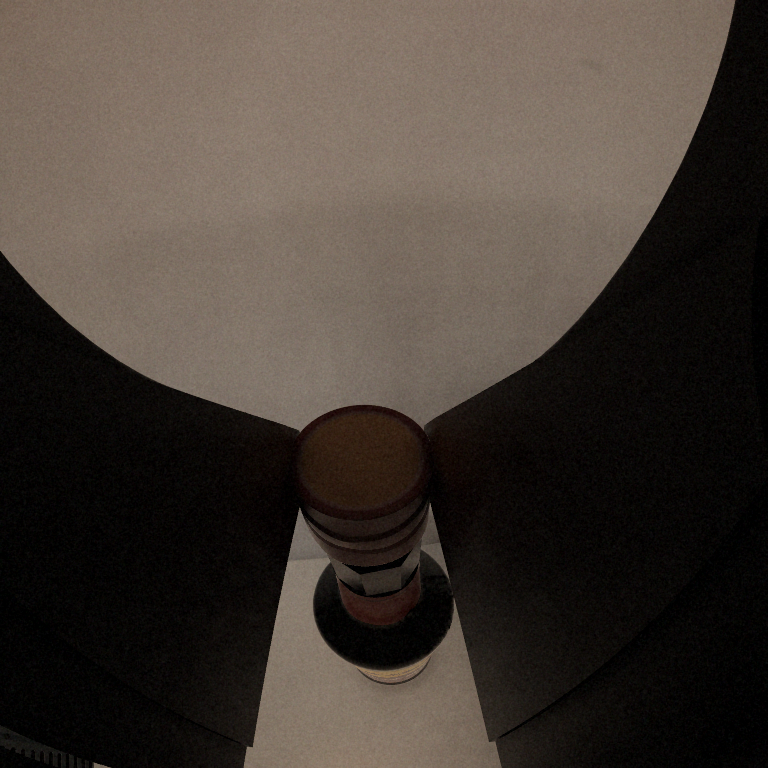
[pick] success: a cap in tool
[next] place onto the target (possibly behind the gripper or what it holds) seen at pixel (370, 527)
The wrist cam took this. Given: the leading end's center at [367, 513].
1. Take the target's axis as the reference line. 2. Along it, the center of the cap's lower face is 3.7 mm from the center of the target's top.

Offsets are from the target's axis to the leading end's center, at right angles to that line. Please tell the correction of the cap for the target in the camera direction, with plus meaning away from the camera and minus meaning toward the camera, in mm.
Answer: -3 mm
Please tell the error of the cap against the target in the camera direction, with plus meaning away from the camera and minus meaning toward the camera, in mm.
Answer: +3 mm
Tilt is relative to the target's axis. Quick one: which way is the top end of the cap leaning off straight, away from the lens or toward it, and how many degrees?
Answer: Away from the lens, 3°
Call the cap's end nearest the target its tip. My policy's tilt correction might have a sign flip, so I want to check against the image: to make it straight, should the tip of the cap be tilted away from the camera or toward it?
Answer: The tip should be tilted away from the camera.
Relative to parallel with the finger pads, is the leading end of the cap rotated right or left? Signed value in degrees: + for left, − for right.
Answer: -1
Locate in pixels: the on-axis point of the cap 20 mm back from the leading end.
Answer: [361, 467]
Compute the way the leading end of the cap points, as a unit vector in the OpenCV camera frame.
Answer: [0.04, 0.76, 0.65]
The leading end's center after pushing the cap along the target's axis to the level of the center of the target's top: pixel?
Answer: [368, 519]
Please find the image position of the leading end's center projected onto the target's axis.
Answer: [370, 521]
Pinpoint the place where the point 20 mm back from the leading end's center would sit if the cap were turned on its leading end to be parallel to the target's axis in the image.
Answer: [360, 471]
